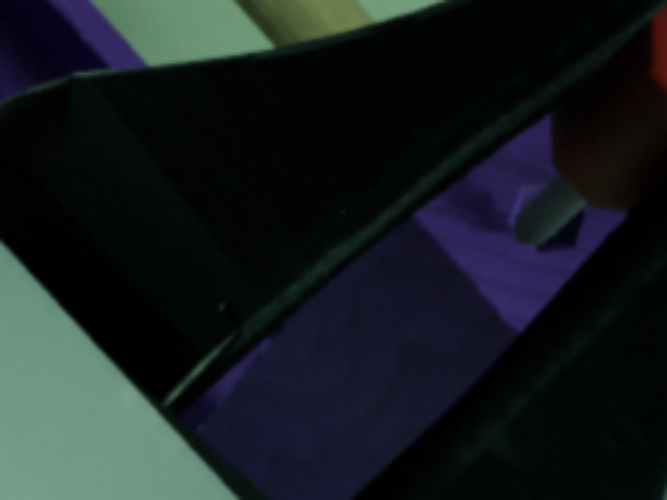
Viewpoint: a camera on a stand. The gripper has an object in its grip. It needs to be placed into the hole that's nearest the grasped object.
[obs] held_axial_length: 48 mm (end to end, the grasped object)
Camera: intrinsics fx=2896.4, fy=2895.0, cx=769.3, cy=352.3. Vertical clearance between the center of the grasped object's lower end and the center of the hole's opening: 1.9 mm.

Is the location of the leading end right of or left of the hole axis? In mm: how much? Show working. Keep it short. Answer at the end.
Leading end at (523,235), hole at (547,216)
Gap along the axis ≈ 1.9 mm
Pushed straight in, it lands at (517,240)
Its miss has a component of 29.4 px left
Scale that way ≈ 9.49 px/mm
Offset = 29.4 / 9.49 = 3.1 mm
Answer: Left, 3.1 mm

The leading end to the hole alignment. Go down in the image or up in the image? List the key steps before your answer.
Leading end at (523,235), hole at (547,216)
Gap along the axis ≈ 1.9 mm
Pushed straight in, it lands at (517,240)
Its miss has a component of 27.3 px down in the image
Scale that way ≈ 9.36 px/mm
Offset = 27.3 / 9.36 = 2.9 mm
Answer: Up

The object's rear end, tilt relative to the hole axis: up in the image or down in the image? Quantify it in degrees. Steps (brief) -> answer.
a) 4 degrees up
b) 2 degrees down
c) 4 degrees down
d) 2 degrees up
Leading end at (523,235)
30 mm back along its center line: (636,126)
If it were straight, that would be at (614,145)
The difference has a component of 22.0 px up in the image
At about 10.28 px/mm, that's 22.0 / 10.28 = 2.1 mm
Its rear end leans asin(2.1 / 30) = 4° that way, so its leading end points down in the image
Answer: a

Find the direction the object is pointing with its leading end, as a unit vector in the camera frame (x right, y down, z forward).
[-0.42, 0.30, 0.85]

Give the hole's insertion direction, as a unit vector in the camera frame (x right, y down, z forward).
[-0.36, 0.24, 0.90]
